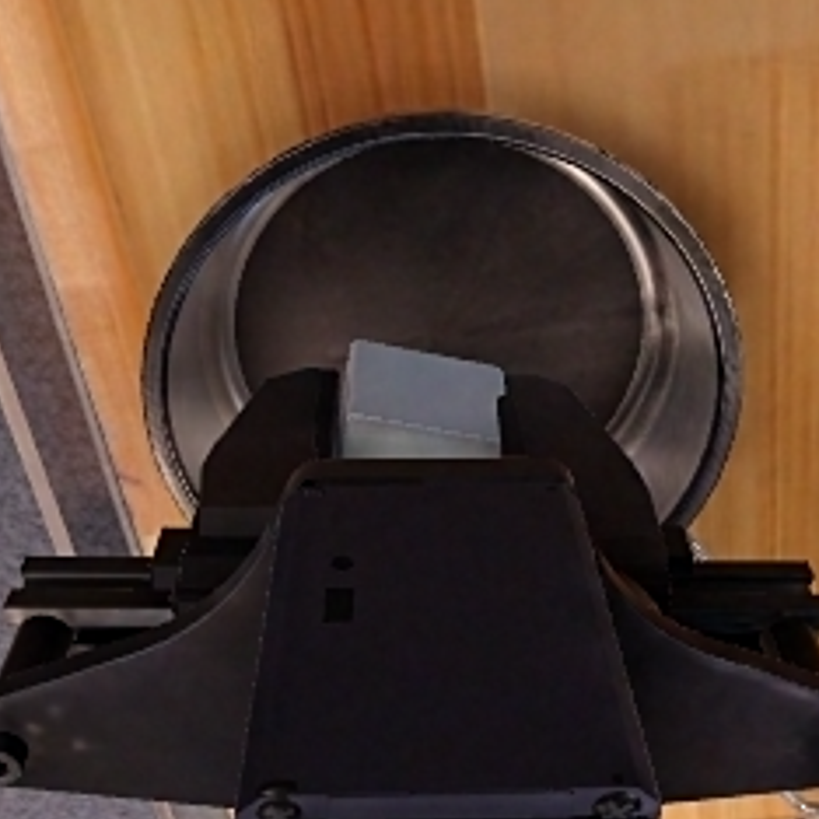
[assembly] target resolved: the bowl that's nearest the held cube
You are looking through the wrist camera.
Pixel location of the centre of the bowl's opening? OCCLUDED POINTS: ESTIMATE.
(442, 411)
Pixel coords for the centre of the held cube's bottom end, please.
(412, 418)
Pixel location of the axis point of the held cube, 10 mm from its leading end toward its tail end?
(412, 452)
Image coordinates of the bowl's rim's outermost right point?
(718, 404)
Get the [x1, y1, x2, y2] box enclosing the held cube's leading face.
[325, 336, 503, 493]
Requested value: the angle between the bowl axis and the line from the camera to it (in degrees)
29
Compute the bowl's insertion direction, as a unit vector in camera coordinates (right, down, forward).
[-0.02, -0.46, 0.89]
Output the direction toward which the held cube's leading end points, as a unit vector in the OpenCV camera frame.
[-0.03, -0.48, 0.88]
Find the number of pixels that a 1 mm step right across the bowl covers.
6.3
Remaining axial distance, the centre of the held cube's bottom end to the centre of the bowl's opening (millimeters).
1.2 mm
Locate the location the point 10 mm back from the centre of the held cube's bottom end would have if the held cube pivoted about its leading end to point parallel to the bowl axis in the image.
(412, 451)
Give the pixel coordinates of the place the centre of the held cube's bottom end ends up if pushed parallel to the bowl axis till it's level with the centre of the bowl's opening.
(412, 414)
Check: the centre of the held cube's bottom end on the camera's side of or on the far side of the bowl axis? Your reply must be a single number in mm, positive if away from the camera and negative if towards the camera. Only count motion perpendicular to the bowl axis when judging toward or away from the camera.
+0.5
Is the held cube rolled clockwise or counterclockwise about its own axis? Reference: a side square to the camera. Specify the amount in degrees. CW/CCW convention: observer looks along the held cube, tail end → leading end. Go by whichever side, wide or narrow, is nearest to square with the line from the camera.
13° clockwise
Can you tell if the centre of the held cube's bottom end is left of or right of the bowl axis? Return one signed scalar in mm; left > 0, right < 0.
+4.8
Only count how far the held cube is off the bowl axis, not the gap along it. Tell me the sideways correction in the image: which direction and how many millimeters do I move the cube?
Right, 4.8 mm
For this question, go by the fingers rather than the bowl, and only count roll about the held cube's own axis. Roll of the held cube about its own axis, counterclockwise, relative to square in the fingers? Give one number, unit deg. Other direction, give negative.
-11
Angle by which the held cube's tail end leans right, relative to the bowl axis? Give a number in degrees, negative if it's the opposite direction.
0
